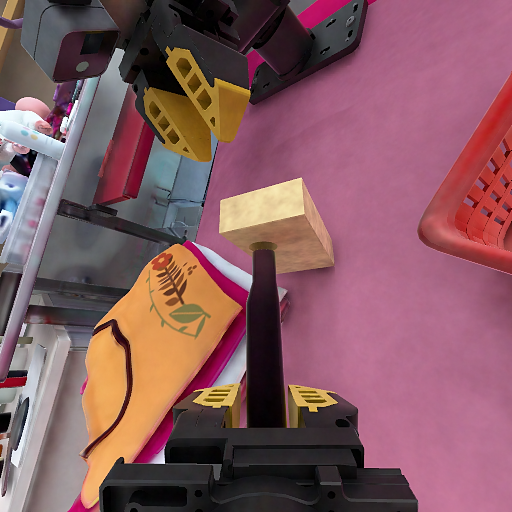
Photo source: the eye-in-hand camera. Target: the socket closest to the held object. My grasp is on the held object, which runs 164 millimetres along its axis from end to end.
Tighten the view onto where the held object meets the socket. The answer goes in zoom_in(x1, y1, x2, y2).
zoom_in(190, 180, 380, 370)
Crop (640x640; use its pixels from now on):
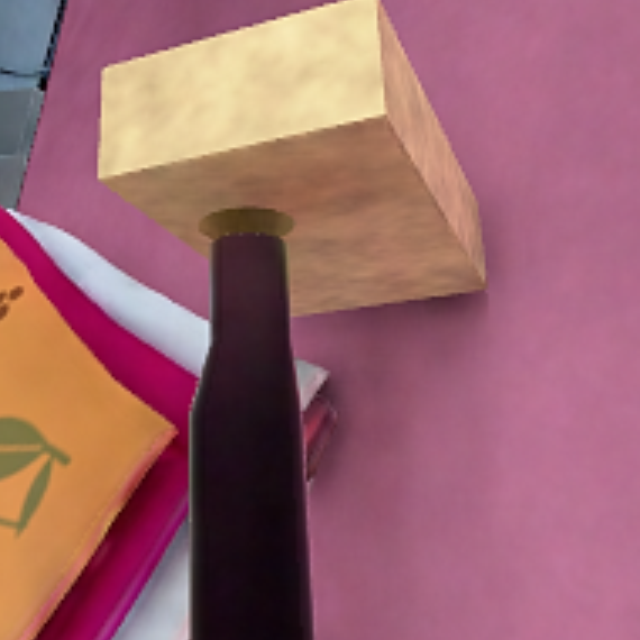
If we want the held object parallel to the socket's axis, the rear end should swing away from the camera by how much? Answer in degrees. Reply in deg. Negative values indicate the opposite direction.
0
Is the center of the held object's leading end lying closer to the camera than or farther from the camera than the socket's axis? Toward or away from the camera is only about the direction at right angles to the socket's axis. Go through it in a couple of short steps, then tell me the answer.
Leading end at (248, 244), socket at (246, 226)
Gap along the axis ≈ 11.4 mm
Pushed straight in, it lands at (247, 197)
Its miss has a component of 28.3 px closer to the camera
Scale that way ≈ 1.68 px/mm
Offset = 28.3 / 1.68 = 16.8 mm
Answer: closer
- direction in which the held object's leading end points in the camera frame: [0.01, -0.94, 0.35]
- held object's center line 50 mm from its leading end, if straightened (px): (253, 470)
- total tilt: 1 deg
